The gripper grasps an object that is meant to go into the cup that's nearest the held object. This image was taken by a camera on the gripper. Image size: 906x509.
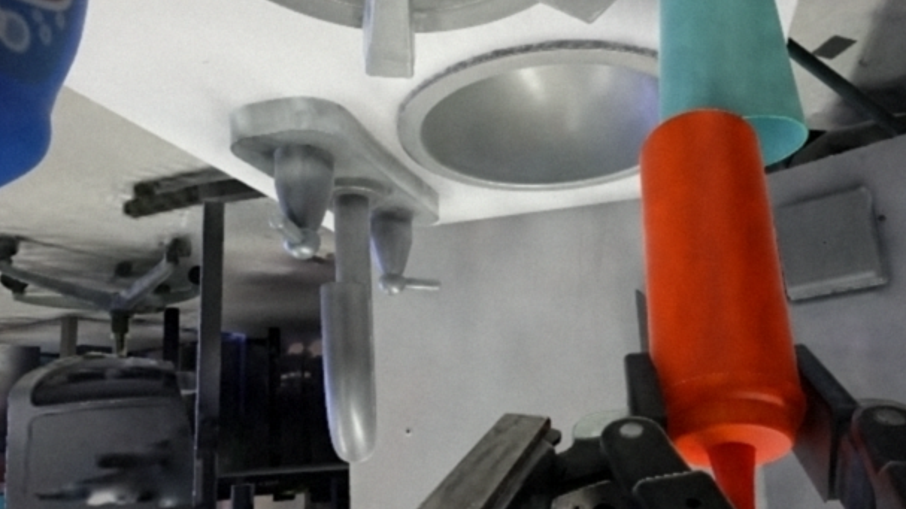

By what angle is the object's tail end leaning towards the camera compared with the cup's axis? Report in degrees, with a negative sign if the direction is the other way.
24
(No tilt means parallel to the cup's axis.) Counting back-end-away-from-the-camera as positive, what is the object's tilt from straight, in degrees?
-24 degrees
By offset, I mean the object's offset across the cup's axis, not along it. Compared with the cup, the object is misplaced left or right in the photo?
Left
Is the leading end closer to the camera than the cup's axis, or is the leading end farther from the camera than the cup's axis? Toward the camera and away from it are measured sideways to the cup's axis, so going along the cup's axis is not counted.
Closer
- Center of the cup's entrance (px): (732, 149)
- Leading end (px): (698, 153)
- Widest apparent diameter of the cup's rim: 144 px
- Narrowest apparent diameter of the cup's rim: 52 px
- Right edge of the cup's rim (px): (805, 136)
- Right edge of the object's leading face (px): (759, 142)
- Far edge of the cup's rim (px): (733, 173)
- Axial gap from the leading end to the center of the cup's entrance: 0.011 m
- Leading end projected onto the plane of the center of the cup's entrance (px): (694, 120)
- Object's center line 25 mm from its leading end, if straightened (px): (707, 234)
